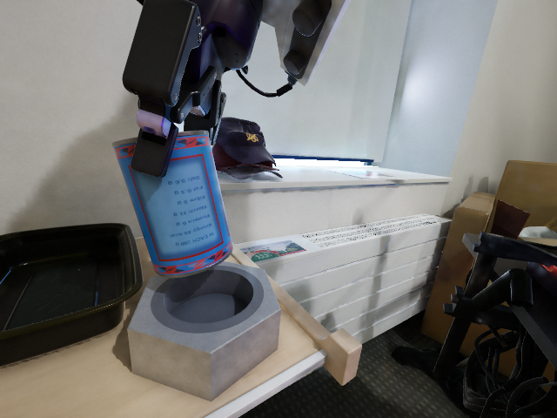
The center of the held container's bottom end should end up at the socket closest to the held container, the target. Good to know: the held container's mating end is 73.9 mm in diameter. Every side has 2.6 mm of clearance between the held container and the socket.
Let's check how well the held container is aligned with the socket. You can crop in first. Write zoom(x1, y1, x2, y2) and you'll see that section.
zoom(130, 110, 390, 370)
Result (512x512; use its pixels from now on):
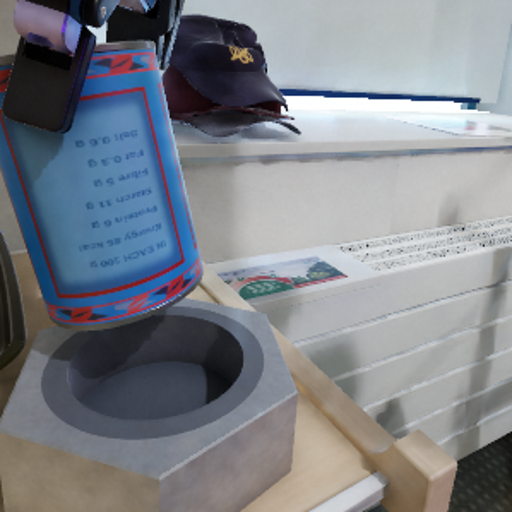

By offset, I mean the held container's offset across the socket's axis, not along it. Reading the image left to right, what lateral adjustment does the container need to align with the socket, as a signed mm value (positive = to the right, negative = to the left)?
+13 mm

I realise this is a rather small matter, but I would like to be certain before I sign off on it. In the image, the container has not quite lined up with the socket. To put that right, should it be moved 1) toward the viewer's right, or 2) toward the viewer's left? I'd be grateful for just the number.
1

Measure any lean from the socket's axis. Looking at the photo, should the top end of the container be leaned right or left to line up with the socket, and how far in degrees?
Right, 12°

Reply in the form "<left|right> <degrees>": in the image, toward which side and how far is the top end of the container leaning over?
left 12

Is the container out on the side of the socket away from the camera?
Yes

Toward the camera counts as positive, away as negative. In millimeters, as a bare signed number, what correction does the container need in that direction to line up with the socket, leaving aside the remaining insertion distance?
25

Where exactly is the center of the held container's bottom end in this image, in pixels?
(130, 288)

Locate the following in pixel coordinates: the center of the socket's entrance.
(159, 358)

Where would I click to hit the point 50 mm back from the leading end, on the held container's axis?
(103, 193)

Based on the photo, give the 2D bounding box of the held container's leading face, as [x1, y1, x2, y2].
[49, 257, 203, 331]

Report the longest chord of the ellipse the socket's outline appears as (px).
178 px

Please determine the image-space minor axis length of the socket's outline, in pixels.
103 px

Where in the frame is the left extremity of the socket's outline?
(67, 369)

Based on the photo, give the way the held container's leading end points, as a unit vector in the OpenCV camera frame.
[0.15, 0.95, 0.28]

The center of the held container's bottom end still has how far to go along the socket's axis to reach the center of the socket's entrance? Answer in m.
0.025 m

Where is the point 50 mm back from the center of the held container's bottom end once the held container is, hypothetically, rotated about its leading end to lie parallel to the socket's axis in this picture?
(127, 192)

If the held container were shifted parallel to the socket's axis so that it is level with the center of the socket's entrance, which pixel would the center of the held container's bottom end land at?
(131, 332)
